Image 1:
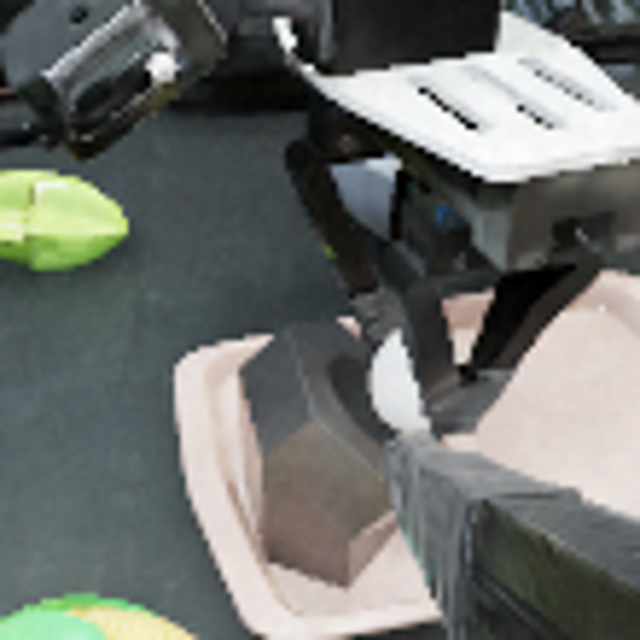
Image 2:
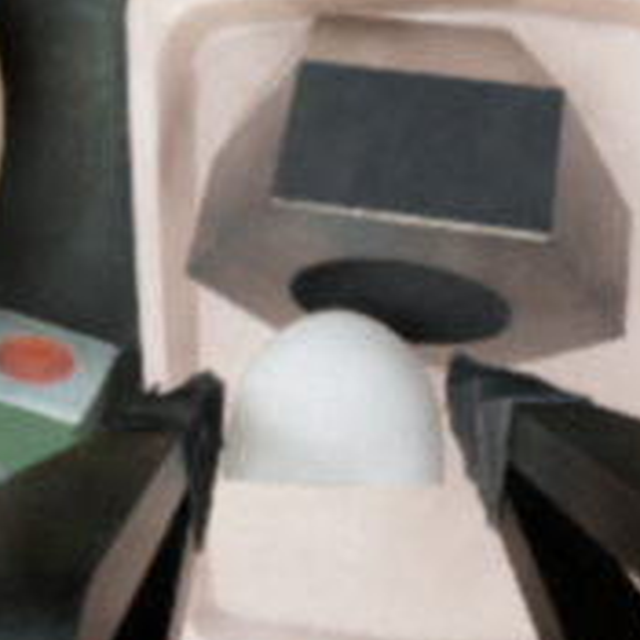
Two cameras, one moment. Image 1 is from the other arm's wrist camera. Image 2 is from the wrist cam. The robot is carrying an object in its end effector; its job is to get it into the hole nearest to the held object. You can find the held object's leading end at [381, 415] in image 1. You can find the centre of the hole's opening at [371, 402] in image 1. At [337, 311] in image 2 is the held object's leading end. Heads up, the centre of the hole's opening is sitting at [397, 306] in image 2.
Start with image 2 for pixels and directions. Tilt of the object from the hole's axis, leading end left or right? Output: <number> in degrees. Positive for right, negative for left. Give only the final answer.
-7.9
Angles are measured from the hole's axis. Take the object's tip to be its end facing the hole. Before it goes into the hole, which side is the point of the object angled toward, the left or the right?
It's angled toward the left.
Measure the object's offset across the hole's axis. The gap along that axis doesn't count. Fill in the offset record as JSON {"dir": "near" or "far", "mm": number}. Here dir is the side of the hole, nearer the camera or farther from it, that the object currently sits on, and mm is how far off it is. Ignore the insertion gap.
{"dir": "near", "mm": 3.4}
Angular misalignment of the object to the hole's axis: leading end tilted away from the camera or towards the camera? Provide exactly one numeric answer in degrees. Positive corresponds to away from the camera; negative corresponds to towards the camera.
-9.5
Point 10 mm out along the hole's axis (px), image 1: [392, 385]
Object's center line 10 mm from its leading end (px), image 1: [404, 397]
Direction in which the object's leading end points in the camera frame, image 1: [-0.71, 0.62, 0.33]
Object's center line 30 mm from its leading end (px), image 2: [332, 482]
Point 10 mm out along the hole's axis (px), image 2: [389, 357]
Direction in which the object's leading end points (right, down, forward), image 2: [0.03, -0.98, 0.18]
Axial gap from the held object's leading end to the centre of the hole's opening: 4.1 mm
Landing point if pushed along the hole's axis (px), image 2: [341, 290]
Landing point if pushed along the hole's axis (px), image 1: [372, 422]
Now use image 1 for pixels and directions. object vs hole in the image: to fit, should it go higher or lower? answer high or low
high
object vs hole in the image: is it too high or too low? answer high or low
low
